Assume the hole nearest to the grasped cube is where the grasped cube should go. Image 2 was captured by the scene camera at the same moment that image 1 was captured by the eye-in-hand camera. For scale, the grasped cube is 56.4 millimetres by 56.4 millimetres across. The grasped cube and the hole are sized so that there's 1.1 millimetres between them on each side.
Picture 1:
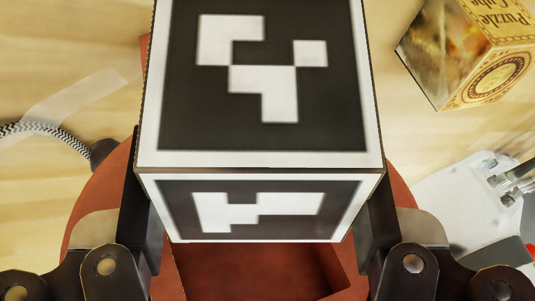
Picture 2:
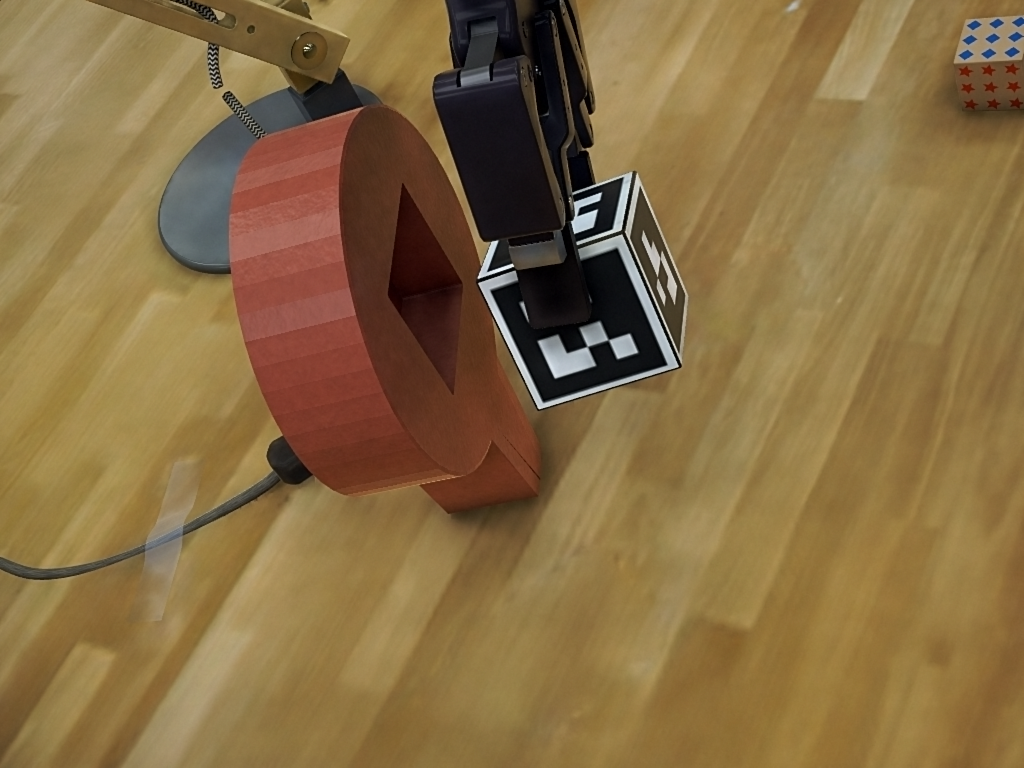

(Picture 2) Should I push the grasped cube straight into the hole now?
Not yet. Tilt the grasped cube's back end 5° down in the image, pivoting on its leading end. Turn it 21° counterclockwise, as seen from its back end. Shift the grasped cube 16.4 mm up in the image and 5.8 mm closer to the camera. Then push it straight in.
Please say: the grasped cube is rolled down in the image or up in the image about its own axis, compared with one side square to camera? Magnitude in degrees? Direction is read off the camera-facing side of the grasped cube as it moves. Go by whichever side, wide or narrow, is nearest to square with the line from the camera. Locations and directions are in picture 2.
Down, 23°
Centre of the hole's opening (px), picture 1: (250, 242)
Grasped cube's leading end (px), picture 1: (256, 164)
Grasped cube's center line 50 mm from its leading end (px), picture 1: (259, 82)
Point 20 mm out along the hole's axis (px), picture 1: (252, 222)
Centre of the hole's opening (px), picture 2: (428, 289)
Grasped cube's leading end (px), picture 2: (517, 312)
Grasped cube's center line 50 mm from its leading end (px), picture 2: (642, 271)
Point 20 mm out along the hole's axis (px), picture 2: (477, 277)
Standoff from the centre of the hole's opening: 30.4 mm
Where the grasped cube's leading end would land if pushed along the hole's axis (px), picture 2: (443, 330)
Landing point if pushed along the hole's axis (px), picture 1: (253, 201)
